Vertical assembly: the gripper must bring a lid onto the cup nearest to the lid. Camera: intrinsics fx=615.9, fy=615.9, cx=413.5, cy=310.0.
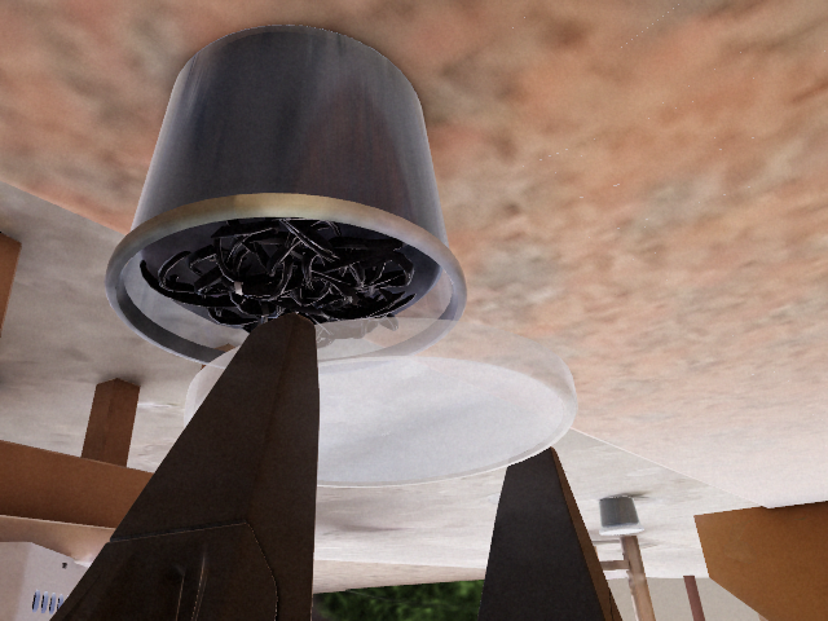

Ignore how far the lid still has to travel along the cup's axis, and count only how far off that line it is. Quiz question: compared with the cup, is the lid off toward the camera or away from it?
Away from it

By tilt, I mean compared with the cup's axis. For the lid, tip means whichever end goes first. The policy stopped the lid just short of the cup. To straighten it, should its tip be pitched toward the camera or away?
Its tip should be pitched toward the camera.

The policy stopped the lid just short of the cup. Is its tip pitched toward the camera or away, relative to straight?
Its tip is pitched away from the camera.

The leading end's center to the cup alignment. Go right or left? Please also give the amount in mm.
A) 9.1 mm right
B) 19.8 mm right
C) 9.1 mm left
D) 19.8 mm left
D

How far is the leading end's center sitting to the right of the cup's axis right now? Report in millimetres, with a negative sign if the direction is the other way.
19.8
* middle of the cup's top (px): [294, 313]
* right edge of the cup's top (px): [466, 313]
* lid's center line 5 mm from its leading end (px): [384, 432]
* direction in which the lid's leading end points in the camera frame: [-0.06, -0.86, 0.50]
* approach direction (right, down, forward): [-0.06, -0.89, 0.46]
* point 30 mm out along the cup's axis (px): [290, 443]
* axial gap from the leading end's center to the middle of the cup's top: 22.2 mm
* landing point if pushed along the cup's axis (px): [380, 319]
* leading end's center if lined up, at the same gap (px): [291, 407]
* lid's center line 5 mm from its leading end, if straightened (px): [384, 432]
